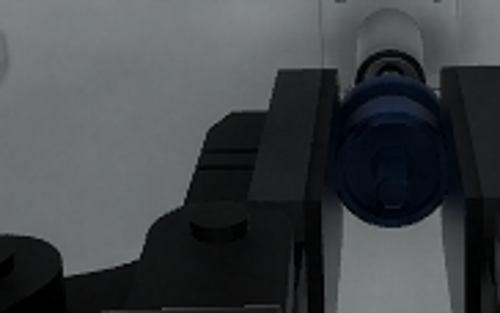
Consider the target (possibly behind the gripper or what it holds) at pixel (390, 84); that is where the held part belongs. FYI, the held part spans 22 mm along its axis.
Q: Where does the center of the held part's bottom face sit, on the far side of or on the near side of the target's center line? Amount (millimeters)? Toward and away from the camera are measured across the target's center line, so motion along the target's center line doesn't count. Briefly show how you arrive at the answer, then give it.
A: Leading end at (391, 131), target at (390, 84)
Gap along the axis ≈ 1.9 mm
Pushed straight on, it lands at (390, 125)
Its miss has a component of 41.1 px to the far side
Scale that way ≈ 7.69 px/mm
Offset = 41.1 / 7.69 = 5.3 mm
Final answer: Far side, 5.3 mm
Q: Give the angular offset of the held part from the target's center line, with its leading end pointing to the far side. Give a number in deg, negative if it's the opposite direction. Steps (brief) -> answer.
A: If it were straight, the held part would be seen about 24° from end-on
It's seen about 16° from end-on
Its back end leans 24 - 16 = 8° to the near side, so its leading end points to the far side
Final answer: +8
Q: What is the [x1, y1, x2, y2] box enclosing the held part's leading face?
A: [330, 73, 451, 189]
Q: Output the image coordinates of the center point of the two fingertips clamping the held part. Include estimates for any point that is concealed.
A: (391, 171)
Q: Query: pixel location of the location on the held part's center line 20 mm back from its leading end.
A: (391, 185)
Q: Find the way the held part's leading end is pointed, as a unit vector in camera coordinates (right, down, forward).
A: [-0.02, -0.21, 0.98]
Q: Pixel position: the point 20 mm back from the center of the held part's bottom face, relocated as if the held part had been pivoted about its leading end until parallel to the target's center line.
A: (392, 210)
